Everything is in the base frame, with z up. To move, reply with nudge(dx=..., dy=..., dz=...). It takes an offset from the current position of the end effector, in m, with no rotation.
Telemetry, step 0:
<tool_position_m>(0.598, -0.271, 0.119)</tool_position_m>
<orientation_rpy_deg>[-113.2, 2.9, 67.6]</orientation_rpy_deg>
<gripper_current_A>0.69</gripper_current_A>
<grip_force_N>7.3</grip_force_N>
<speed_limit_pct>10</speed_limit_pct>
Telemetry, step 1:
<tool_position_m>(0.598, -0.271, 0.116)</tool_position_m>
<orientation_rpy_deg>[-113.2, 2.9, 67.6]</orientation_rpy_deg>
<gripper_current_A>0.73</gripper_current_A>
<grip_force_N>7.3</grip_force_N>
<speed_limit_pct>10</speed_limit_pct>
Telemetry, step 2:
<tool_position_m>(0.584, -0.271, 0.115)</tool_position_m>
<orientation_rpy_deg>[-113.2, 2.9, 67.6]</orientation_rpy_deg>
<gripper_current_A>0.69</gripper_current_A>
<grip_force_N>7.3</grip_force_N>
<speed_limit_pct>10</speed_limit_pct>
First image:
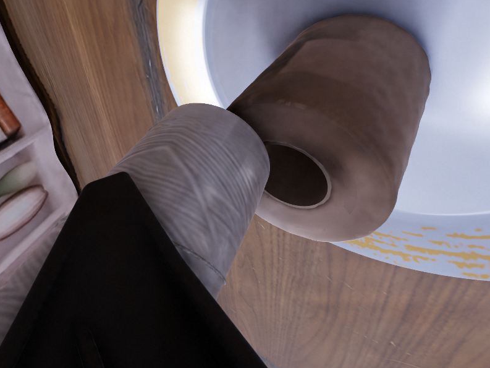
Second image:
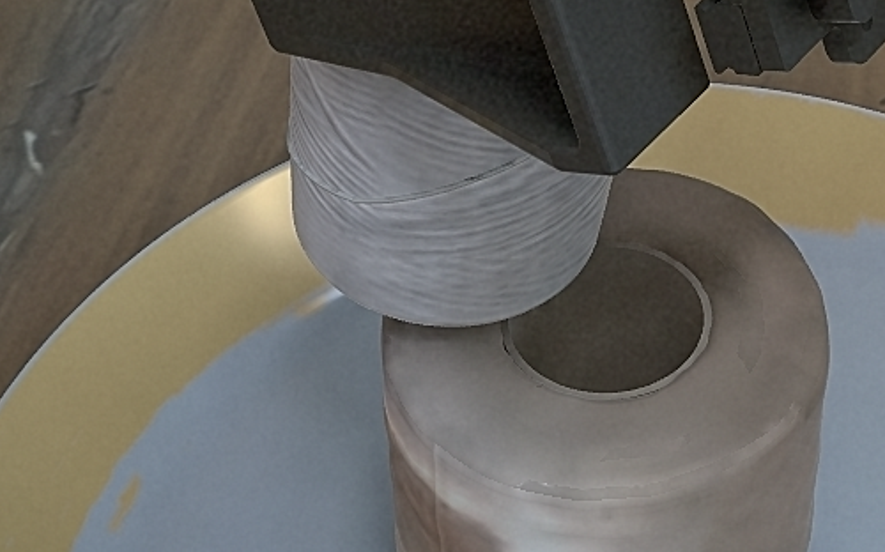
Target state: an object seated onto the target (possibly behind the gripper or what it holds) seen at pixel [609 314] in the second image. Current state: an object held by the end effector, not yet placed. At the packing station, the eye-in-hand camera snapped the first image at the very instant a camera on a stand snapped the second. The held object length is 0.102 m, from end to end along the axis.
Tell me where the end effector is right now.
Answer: (0.584, -0.271, 0.115)
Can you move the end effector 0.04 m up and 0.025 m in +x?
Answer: nudge(dx=0.025, dy=0.000, dz=0.040)
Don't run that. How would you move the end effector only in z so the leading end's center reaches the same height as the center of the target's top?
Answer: nudge(dx=0.000, dy=0.000, dz=-0.006)
